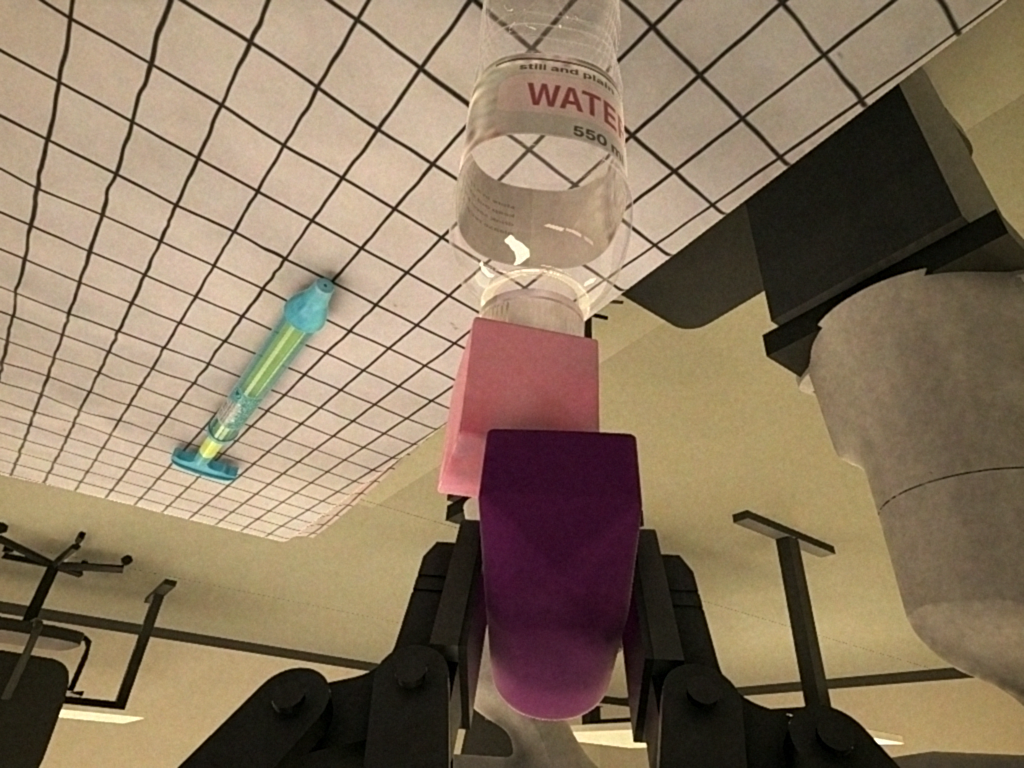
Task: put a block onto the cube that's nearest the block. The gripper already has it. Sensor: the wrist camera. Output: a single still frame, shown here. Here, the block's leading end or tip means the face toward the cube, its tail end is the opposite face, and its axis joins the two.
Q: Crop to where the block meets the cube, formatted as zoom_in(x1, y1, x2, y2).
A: zoom_in(320, 328, 760, 768)
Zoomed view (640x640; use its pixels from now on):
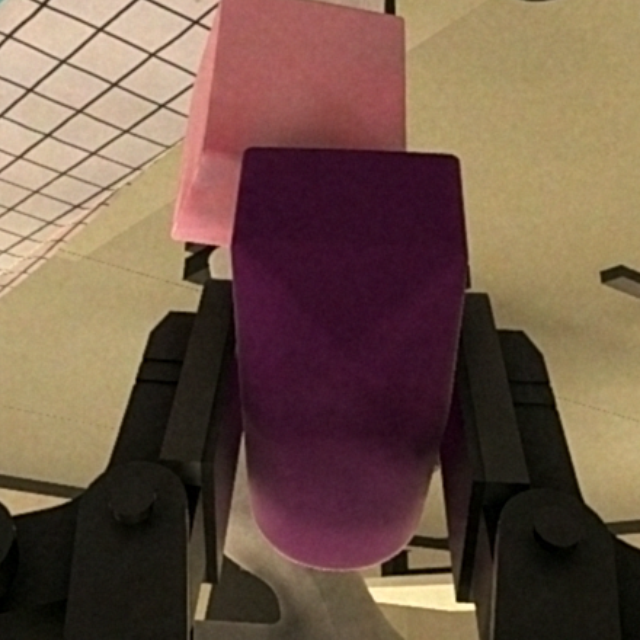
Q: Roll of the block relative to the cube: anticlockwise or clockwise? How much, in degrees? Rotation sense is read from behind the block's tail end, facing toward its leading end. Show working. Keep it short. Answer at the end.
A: Across its leading end, its midline runs from [250, 267] to [437, 277]
Matched to the cube, that would run from [252, 252] to [432, 291]
So it's rolled about 15° anticlockwise
Final answer: anticlockwise, 15°
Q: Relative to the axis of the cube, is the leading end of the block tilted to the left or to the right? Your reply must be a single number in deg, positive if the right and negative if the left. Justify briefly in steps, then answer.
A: Leading end at [343, 272]
30 mm back along its center line: [337, 450]
If it were straight, that would be at [339, 465]
The difference has a component of 4.0 px to the left
At about 6.91 px/mm, that's 4.0 / 6.91 = 0.6 mm
Its tail end leans asin(0.6 / 30) = 1° that way, so its leading end points to the right
Final answer: 1
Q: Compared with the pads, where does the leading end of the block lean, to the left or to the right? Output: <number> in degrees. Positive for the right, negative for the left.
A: 0
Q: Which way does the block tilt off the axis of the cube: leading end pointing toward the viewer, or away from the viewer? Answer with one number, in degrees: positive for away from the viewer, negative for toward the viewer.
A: 13
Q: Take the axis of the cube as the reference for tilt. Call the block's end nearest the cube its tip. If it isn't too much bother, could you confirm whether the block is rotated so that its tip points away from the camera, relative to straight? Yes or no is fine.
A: Yes
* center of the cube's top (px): [280, 215]
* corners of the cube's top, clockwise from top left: [200, 152], [410, 187], [344, 266], [168, 240]
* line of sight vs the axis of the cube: 65°
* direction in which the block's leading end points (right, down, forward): [0.08, -0.70, 0.71]
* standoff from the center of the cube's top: 9.6 mm
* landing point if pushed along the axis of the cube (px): [344, 219]
